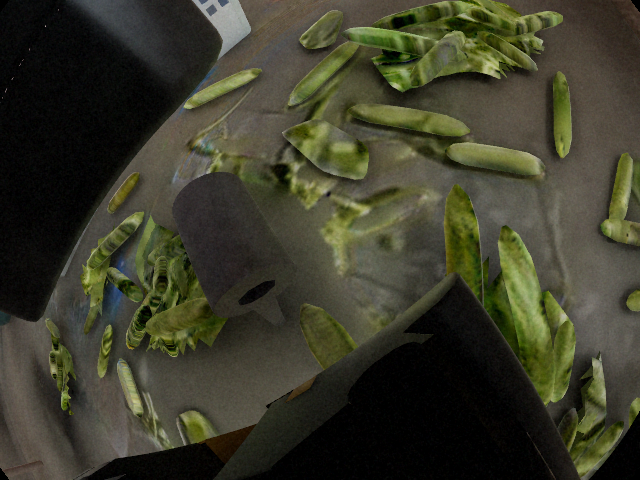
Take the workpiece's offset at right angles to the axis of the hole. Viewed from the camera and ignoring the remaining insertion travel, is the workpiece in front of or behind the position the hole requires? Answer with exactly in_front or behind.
behind
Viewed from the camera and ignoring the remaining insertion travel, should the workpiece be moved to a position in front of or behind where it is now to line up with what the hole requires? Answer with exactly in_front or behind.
in_front
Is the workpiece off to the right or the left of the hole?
It's off to the right.
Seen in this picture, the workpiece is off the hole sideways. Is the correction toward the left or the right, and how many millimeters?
Toward the left, 11 mm
